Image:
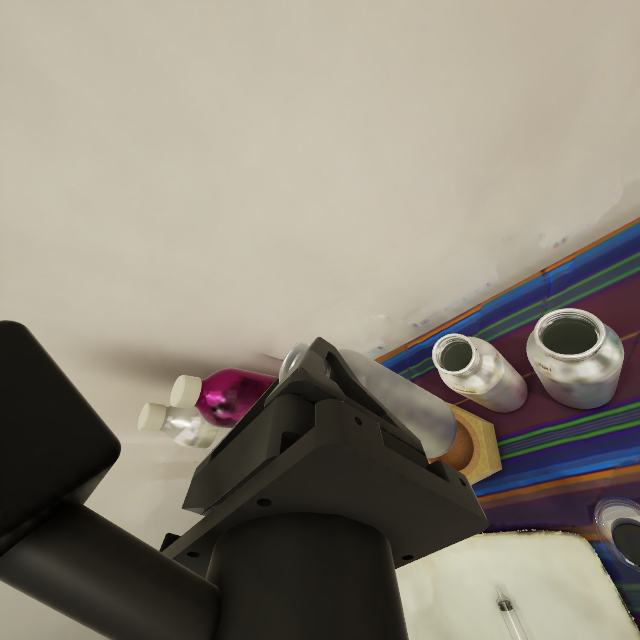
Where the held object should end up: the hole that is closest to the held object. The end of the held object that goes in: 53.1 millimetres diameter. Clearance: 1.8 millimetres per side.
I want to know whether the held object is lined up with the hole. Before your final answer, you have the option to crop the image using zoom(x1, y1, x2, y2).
zoom(370, 330, 600, 560)
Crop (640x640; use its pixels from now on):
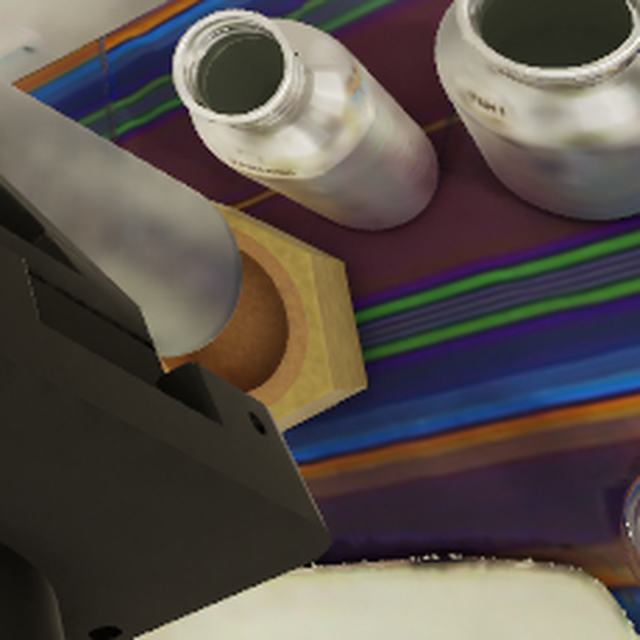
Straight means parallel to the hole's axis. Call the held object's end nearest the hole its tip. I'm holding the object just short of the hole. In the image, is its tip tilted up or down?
Down
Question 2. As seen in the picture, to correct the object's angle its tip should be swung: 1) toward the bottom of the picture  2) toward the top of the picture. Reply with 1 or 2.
2
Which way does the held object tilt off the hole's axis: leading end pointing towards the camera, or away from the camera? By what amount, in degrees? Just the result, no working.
5° towards
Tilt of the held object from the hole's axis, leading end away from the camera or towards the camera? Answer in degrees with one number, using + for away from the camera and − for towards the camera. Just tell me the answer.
-5
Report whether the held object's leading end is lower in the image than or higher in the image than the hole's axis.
higher
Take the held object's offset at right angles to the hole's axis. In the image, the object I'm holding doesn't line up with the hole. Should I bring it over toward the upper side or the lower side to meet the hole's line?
lower
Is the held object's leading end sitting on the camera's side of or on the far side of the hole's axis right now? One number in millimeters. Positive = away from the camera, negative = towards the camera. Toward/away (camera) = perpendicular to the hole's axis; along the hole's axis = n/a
-18
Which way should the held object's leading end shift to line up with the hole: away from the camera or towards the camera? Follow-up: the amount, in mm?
18 mm away
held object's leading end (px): [160, 266]
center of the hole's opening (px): [210, 313]
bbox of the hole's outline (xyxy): [142, 238, 288, 395]
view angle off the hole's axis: 21°
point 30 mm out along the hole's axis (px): [178, 310]
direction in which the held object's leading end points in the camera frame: [0.74, 0.43, 0.52]
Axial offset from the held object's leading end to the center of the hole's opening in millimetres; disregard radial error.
Hard to tell at this size: probably 57 to 94 mm. A closer look would settle it.
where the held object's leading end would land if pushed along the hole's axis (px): [255, 282]
